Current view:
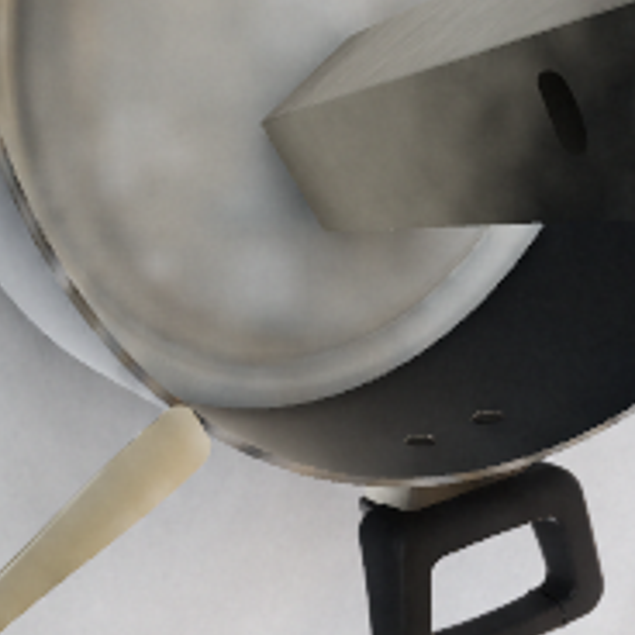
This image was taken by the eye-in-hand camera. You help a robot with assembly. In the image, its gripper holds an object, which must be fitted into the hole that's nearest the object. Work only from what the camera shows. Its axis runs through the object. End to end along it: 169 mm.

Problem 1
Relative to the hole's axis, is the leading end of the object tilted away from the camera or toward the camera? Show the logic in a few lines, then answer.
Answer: If it were straight, the object would be seen about 80° from end-on
It's seen about 68° from end-on
Its rear end leans 80 - 68 = 12° toward the camera, so its leading end points away from the camera
=> away

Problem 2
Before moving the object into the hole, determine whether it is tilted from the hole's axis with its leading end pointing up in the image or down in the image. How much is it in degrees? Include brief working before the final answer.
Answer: Leading end at (199, 425)
30 mm back along its center line: (90, 524)
If it were straight, that would be at (90, 526)
The difference has a component of 0.8 px up in the image
At about 5.03 px/mm, that's 0.8 / 5.03 = 0.2 mm
Its rear end leans asin(0.2 / 30) = 0° that way
=> 0 degrees

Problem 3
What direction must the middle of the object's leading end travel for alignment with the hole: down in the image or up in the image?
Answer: down

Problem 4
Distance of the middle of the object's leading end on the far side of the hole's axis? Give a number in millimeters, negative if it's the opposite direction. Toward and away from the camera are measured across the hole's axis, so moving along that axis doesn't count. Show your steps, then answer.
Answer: Leading end at (199, 425), hole at (564, 113)
Gap along the axis ≈ 87.7 mm
Pushed straight in, it lands at (544, 107)
Its miss has a component of 7.5 px away from the camera
Scale that way ≈ 4.81 px/mm
Offset = 7.5 / 4.81 = 1.6 mm
=> 1.6
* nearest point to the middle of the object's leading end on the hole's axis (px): (212, 437)
